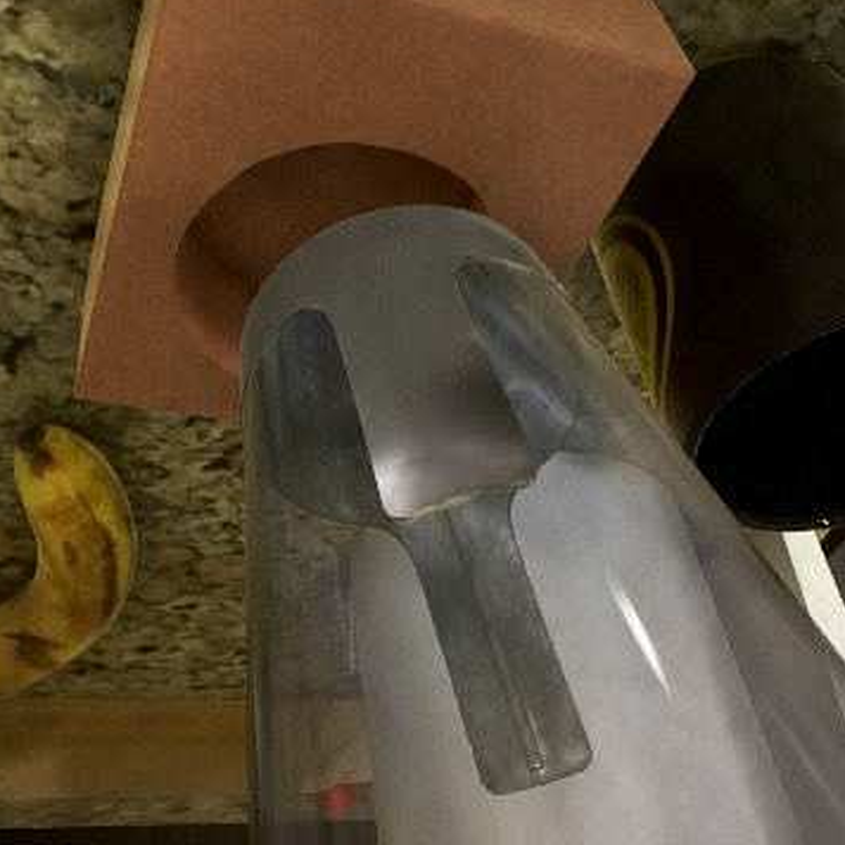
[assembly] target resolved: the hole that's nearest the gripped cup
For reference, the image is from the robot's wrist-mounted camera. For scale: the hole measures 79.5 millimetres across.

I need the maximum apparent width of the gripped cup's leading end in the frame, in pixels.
313 px

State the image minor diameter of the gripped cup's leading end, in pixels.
239 px

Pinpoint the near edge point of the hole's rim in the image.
[316, 144]

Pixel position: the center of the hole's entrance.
[340, 285]

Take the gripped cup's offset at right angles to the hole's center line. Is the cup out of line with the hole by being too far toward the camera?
Yes

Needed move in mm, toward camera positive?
-7 mm

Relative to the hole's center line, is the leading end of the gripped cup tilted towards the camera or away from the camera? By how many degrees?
away, 6°

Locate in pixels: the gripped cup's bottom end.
[397, 337]

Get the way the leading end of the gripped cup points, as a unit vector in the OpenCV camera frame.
[-0.18, -0.63, 0.75]

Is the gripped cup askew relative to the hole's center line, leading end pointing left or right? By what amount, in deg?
left, 6°

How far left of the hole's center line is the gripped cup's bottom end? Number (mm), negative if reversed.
-11

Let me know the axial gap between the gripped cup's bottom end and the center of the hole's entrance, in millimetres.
27 mm

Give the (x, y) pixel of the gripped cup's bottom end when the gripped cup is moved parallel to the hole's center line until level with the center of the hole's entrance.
[383, 256]
